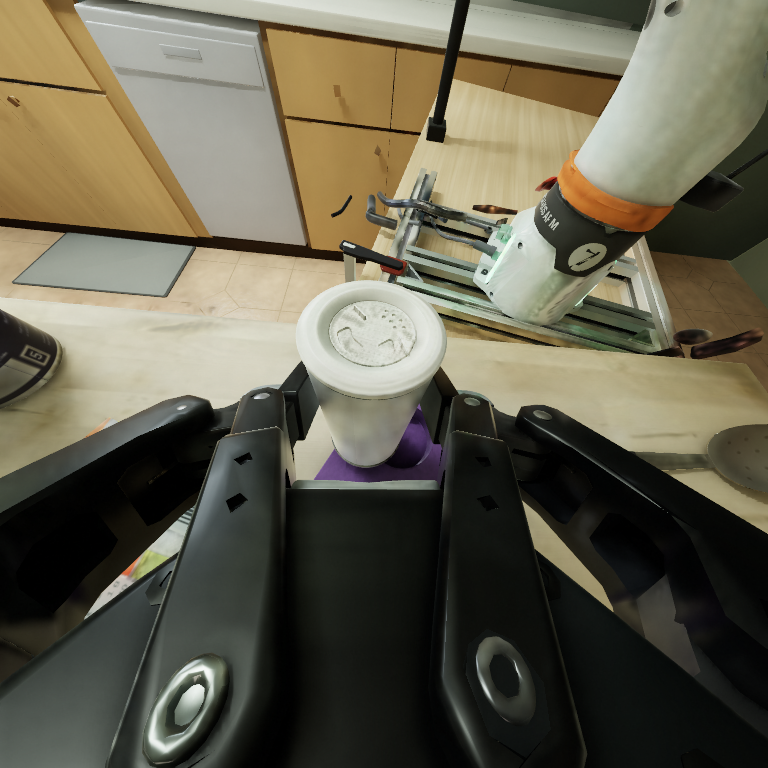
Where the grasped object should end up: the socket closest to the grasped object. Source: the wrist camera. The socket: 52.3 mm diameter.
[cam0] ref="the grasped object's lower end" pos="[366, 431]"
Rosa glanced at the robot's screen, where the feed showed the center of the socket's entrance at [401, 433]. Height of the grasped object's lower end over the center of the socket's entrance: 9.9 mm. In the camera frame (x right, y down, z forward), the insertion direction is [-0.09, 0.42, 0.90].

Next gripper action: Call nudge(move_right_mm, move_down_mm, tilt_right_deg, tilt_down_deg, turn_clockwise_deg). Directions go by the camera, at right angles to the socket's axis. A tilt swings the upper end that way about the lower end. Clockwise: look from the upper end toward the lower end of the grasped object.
nudge(27.6, -1.3, 0, 5, 0)
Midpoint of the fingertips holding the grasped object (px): [370, 372]
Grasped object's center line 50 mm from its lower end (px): [368, 403]
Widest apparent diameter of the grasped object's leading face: 69 px
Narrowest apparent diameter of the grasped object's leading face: 67 px
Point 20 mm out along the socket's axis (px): [405, 427]
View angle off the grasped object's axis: 18°
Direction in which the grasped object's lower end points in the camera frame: [-0.09, 0.50, 0.86]
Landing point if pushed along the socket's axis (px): [366, 434]
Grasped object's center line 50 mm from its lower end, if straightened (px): [368, 410]
